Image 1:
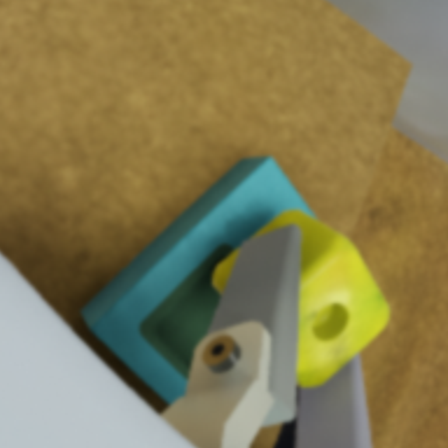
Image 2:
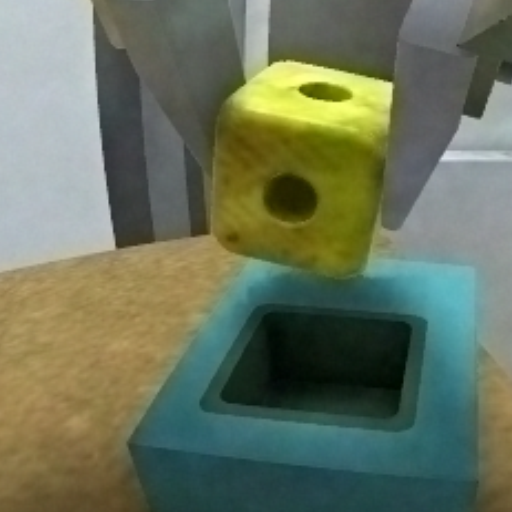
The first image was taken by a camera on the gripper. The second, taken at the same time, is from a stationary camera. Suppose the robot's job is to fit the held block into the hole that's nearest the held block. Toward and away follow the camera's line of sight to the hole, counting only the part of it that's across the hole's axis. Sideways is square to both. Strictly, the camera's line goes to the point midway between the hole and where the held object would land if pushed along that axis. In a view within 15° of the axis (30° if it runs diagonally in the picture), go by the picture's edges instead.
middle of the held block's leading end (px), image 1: (274, 274)
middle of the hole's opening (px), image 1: (220, 326)
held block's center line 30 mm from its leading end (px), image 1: (319, 312)
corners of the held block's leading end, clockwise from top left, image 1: (204, 272), (290, 202), (335, 275), (260, 340)
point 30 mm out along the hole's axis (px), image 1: (254, 348)
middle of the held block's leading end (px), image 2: (304, 229)
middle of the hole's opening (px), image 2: (322, 358)
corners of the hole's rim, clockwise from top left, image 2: (266, 310), (413, 322), (397, 420), (215, 401)
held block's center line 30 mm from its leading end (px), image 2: (321, 118)
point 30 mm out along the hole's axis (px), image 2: (319, 236)
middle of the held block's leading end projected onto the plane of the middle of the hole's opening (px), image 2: (306, 306)
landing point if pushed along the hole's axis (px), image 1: (247, 265)

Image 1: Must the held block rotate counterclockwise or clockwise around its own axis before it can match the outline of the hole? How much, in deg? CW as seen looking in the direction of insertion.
counterclockwise, 1°

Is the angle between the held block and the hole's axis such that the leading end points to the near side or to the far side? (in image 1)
near side

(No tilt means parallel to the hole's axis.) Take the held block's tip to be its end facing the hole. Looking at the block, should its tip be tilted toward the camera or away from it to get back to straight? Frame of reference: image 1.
away

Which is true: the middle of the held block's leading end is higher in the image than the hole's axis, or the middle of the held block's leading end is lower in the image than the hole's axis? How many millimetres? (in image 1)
higher, 24.9 mm

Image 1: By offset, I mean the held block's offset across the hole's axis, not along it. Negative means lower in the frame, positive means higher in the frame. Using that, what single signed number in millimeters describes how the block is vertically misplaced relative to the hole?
+24.9 mm

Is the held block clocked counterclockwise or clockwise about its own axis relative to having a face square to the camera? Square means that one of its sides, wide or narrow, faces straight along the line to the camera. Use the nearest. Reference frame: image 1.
clockwise

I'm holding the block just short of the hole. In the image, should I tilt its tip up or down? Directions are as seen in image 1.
Down

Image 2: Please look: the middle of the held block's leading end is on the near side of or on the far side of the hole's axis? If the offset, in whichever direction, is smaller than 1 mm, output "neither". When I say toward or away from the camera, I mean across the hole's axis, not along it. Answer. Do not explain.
far side

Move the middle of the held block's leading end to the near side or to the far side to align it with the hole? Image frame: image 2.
near side
